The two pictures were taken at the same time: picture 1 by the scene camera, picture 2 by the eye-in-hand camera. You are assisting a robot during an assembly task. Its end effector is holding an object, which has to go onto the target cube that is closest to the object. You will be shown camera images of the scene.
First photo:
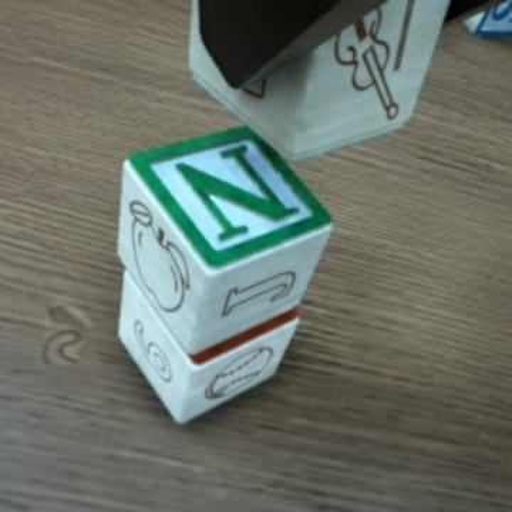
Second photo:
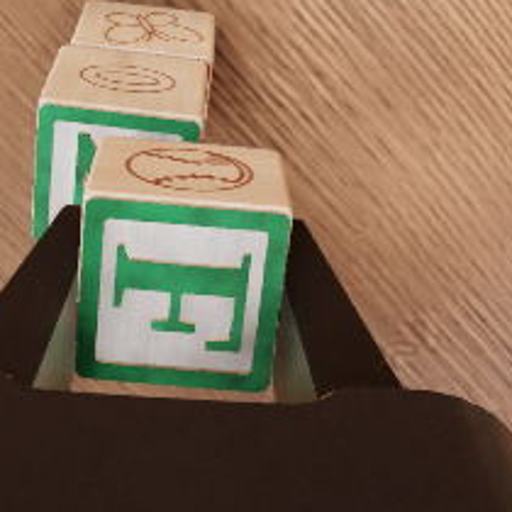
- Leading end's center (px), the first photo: (300, 102)
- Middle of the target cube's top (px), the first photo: (233, 188)
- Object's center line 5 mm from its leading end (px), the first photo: (305, 76)
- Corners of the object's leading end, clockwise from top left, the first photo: (187, 75), (308, 52), (407, 127), (290, 164)
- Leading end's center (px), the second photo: (182, 223)
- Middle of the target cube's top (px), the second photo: (113, 184)
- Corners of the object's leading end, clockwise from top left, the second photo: (101, 133), (278, 148), (259, 308), (91, 293)
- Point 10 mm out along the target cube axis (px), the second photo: (107, 212)
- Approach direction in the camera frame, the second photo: [0.05, -0.41, 0.91]
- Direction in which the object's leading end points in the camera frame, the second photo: [0.02, -0.27, 0.96]
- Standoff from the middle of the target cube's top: 15.1 mm
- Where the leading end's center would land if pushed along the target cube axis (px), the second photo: (186, 181)
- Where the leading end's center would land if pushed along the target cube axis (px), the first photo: (280, 163)

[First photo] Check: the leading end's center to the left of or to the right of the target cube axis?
Right

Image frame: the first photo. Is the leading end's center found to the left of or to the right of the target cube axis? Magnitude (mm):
Right, 7.2 mm

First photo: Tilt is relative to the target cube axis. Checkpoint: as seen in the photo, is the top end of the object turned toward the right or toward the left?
left

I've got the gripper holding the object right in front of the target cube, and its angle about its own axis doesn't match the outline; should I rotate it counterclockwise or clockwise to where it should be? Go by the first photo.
Rotate it 2° clockwise.

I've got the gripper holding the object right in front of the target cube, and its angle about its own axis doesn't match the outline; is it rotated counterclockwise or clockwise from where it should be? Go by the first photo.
It's rotated 2° counterclockwise from where it should be.

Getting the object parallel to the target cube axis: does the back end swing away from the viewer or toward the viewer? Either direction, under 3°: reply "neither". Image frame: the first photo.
Toward

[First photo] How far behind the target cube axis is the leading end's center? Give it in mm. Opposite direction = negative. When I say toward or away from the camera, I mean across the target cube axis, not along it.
11.2

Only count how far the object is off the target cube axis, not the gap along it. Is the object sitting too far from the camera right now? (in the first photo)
Yes
